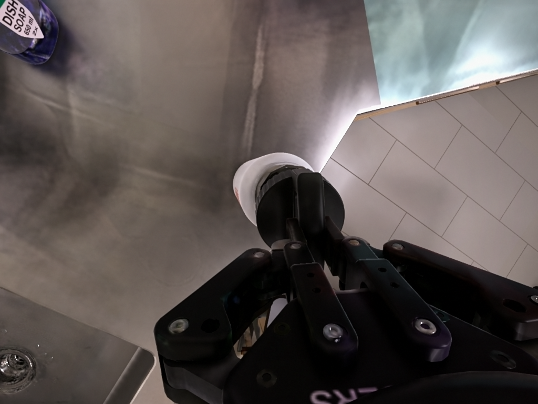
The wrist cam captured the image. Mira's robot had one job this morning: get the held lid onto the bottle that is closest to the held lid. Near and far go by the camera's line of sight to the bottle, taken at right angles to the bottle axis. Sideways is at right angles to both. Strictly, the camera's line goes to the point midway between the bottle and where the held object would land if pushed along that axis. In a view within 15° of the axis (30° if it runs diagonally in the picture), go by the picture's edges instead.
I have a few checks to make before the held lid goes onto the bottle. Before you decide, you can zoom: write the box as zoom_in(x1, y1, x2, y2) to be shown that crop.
zoom_in(240, 140, 380, 280)
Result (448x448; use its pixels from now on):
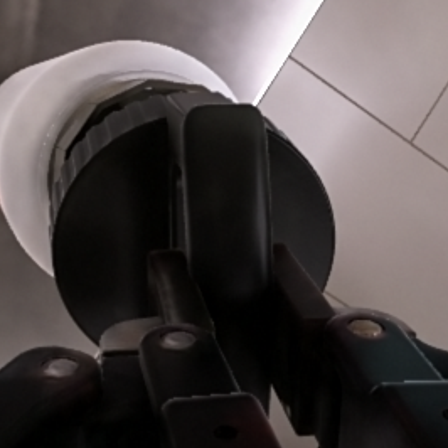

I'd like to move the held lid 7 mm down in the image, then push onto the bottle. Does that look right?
No. That move goes the wrong way. Tilt the held lid's tail end 13.4° up in the image, pivoting on its leading end. Move the held lid 7 mm up in the image. Then guide it straight on.

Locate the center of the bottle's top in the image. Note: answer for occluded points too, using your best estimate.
(165, 187)

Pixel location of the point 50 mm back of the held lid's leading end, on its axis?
(218, 306)

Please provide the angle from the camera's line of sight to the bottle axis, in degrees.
16.5°

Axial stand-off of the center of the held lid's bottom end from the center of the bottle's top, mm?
26 mm

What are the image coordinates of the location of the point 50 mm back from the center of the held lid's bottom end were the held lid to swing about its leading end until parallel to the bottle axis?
(250, 259)

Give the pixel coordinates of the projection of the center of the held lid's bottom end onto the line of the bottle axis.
(191, 198)

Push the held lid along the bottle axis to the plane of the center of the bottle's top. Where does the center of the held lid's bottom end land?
(155, 208)

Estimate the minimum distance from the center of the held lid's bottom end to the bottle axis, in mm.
7 mm
